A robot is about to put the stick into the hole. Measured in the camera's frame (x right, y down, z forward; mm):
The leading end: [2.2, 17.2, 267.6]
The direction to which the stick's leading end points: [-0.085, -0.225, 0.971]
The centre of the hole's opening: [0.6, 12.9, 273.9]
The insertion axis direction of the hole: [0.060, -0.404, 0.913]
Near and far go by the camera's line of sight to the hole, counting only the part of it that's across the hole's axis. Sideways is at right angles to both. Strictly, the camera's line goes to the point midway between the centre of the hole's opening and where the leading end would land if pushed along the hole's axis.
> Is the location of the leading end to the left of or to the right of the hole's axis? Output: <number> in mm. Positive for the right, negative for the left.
+2
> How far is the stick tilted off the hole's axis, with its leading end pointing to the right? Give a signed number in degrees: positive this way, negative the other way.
-7.1
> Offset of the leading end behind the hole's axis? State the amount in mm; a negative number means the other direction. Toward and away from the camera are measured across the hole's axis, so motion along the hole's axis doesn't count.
+1
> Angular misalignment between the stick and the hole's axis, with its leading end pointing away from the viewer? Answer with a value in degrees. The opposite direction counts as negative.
+11.7
